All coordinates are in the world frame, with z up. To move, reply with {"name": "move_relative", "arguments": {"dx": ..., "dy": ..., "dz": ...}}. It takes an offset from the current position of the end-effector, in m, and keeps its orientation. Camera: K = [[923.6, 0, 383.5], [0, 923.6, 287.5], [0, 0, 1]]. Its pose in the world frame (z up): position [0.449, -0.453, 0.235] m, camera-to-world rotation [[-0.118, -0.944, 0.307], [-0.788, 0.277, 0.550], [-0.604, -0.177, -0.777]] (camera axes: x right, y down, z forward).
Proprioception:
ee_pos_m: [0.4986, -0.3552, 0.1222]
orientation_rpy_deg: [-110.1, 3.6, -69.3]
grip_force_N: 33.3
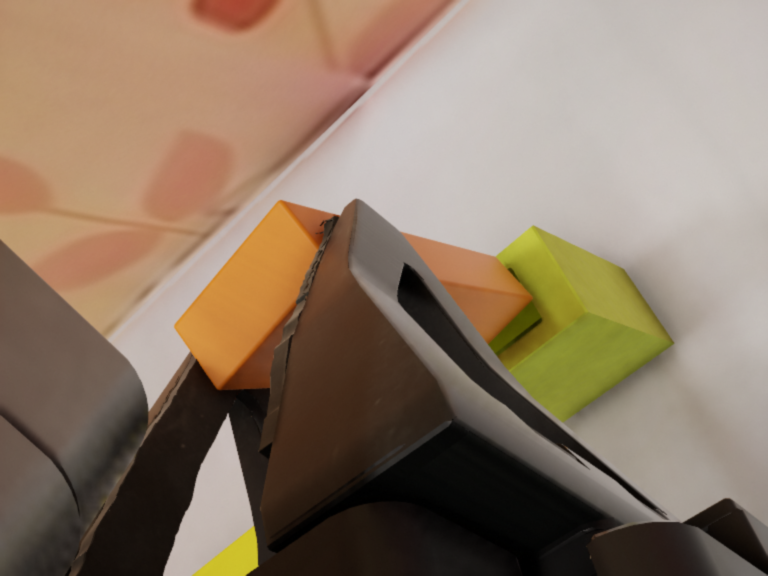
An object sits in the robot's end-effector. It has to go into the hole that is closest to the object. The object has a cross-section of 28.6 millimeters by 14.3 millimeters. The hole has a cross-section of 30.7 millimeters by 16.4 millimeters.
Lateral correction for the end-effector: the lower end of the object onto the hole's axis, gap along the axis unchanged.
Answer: {"name": "move_relative", "arguments": {"dx": -0.0018, "dy": 0.0018, "dz": 0.0000}}

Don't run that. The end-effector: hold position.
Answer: {"name": "move_relative", "arguments": {"dx": 0.0000, "dy": 0.0000, "dz": 0.0000}}
